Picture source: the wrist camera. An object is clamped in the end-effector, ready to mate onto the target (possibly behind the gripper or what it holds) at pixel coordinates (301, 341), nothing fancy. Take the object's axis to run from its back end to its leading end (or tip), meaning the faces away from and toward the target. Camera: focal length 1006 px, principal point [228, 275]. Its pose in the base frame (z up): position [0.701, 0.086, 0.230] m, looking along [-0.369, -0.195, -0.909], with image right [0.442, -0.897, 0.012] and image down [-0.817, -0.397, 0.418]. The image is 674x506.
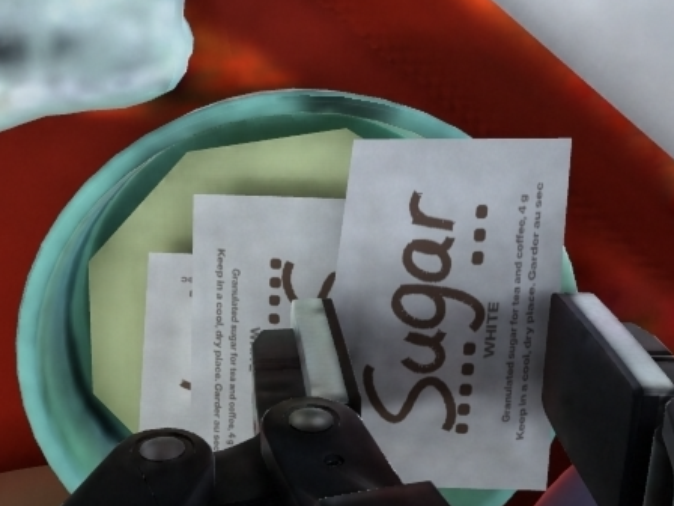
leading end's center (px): [442, 327]
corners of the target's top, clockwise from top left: [220, 231], [389, 230], [374, 441], [220, 442]
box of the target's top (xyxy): [220, 230, 389, 442]
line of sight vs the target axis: 29 degrees
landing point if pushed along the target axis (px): [413, 261]
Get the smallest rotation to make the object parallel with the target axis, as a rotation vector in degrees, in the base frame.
[0, 0, 0]
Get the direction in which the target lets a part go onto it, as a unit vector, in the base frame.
[0.00, 0.00, -1.00]
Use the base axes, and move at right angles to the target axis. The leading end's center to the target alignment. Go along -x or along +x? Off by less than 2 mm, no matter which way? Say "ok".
-x
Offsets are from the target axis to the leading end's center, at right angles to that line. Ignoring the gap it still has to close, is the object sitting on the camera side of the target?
Yes
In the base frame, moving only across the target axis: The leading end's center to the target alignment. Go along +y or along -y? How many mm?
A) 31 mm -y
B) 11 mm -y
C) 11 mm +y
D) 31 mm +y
C
